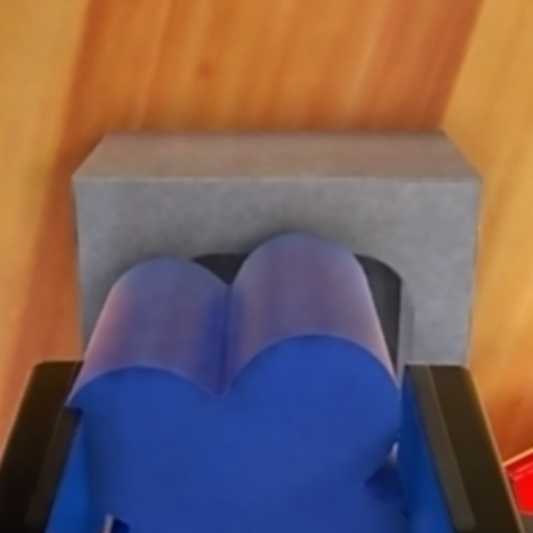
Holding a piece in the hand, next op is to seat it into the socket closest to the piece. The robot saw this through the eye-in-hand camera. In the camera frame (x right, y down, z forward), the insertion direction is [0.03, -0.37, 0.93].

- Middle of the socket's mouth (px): (281, 377)
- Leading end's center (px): (248, 369)
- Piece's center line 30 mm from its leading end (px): (245, 469)
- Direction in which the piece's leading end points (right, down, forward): [0.02, -0.38, 0.92]
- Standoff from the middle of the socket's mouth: 4.6 mm
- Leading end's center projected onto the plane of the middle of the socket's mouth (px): (248, 357)
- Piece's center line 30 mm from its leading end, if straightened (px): (241, 467)

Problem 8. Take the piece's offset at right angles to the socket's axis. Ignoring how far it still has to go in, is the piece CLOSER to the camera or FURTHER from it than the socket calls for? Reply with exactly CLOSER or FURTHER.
CLOSER

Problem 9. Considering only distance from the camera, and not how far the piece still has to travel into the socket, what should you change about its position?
Move it farther from the camera

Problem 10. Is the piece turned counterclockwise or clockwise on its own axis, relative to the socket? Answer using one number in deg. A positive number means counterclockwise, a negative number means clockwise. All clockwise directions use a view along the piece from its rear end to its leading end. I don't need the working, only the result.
+11.0

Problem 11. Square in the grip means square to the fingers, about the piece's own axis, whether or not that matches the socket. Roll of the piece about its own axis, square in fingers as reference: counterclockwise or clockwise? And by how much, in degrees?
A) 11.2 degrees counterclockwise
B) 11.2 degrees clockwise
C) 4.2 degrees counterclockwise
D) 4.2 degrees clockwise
A
